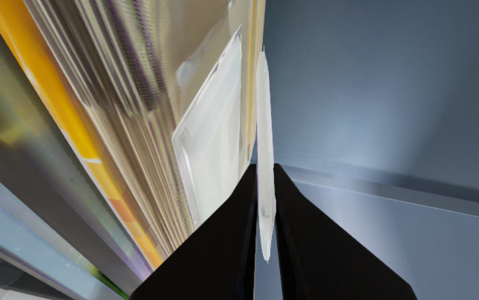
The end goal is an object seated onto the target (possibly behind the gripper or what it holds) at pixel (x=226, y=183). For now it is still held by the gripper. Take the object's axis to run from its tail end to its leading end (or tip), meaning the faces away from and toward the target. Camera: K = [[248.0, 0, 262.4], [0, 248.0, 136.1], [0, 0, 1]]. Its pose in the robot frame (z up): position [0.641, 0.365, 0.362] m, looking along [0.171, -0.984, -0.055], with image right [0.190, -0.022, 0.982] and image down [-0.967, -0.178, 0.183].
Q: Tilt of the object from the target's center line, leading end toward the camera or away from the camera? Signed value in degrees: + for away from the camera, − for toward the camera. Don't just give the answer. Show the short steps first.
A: If it were straight, the object would be seen about 88° from end-on
It's seen about 89° from end-on
Its tail end leans 89 - 88 = 1° away from the camera, so its leading end points toward the camera
=> -1
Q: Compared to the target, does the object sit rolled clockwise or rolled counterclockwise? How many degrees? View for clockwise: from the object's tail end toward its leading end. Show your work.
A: Across its leading end, its midline runs from (258, 144) to (260, 248)
Matched to the target, that would run from (258, 150) to (260, 245)
So it's rolled about 12° counterclockwise
=> counterclockwise, 12 degrees
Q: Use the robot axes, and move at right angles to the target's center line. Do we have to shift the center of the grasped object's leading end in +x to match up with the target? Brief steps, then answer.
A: Move down in the image ≈ -0.8 mm, along [-1.00, 0.04, 0.00]
Move away from the camera ≈ -17.6 mm, along [-0.04, -1.00, 0.00]
x: -0.8 × -1.0 + -17.6 × -0.04 = 1.5 mm
=> yes
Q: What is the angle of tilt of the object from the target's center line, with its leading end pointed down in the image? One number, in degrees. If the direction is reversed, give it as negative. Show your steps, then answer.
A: Leading end at (259, 190)
10 mm back along its center line: (271, 190)
If it were straight, that would be at (271, 192)
The difference has a component of 2.8 px up in the image
At about 1.24 px/mm, that's 2.8 / 1.24 = 2.3 mm
Its tail end leans asin(2.3 / 10) = 13° that way, so its leading end points down in the image
=> 13
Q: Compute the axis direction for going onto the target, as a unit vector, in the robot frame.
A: [0.00, 0.00, -1.00]
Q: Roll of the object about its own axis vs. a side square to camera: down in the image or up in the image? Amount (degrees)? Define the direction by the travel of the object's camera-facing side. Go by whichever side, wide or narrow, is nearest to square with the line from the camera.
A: up, 19 degrees
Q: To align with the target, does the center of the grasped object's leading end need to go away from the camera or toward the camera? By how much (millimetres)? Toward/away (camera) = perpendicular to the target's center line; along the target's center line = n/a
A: Can't tell exactly from this view: somewhere between 28.0 mm toward and 8.0 mm toward. I'd look again from closer, or from another side.
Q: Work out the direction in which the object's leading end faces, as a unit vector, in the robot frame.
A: [-0.22, 0.02, -0.97]
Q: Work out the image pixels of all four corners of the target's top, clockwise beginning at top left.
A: (243, 39), (238, 195), (215, 278), (190, 142)
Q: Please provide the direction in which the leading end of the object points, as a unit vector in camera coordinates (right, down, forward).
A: [-1.00, 0.03, 0.00]
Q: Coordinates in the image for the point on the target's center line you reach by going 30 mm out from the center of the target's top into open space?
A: (265, 190)
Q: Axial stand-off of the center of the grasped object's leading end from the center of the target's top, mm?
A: 25.2 mm
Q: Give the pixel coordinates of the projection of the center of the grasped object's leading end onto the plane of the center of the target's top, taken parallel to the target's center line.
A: (229, 184)
